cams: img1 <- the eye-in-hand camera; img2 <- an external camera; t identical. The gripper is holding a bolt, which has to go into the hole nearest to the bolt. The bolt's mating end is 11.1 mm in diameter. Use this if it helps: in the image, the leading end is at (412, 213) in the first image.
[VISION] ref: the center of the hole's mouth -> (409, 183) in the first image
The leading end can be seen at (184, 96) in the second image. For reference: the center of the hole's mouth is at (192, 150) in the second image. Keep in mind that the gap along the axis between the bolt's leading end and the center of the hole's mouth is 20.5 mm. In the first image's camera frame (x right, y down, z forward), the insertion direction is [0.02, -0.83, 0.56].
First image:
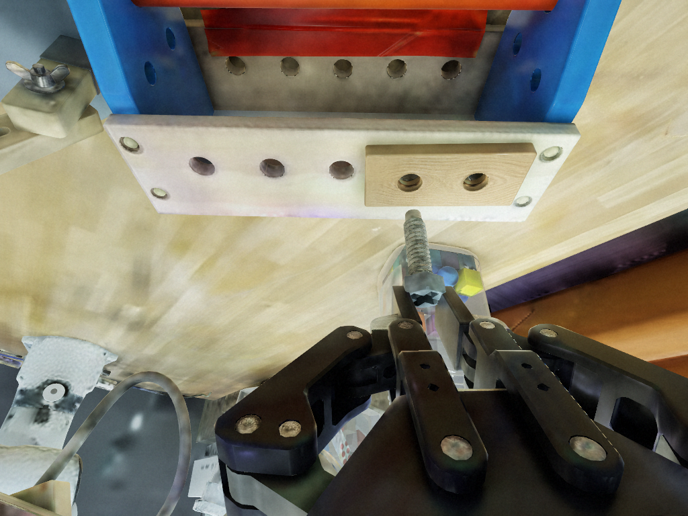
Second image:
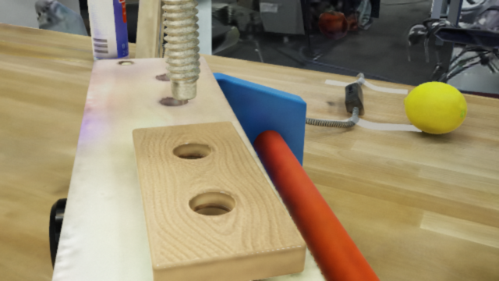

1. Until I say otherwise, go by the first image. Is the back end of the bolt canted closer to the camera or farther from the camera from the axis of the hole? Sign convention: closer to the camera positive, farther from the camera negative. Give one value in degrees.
-1

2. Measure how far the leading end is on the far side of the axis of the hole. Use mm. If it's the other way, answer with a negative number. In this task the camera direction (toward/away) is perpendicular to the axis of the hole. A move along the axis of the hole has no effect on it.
2.3

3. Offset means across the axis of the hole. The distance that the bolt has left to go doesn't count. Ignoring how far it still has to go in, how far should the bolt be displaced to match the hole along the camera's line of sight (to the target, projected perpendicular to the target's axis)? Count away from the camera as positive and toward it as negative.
-2.3 mm

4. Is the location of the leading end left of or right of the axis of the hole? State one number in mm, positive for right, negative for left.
-0.2

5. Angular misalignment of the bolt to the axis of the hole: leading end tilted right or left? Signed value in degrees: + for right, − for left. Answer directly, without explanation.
-1

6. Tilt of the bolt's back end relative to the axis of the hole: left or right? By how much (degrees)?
1° right

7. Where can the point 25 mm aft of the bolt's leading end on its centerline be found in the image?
(417, 252)

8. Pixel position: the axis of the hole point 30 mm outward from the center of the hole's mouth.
(414, 224)

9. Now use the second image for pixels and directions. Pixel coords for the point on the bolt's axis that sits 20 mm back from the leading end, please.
(181, 38)

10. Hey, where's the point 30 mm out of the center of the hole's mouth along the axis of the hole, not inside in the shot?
(190, 69)

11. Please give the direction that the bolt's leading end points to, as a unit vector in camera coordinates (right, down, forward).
[-0.01, 0.90, 0.43]

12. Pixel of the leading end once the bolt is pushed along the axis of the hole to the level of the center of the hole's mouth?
(186, 151)

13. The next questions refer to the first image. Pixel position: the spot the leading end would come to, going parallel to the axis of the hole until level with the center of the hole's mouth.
(409, 186)
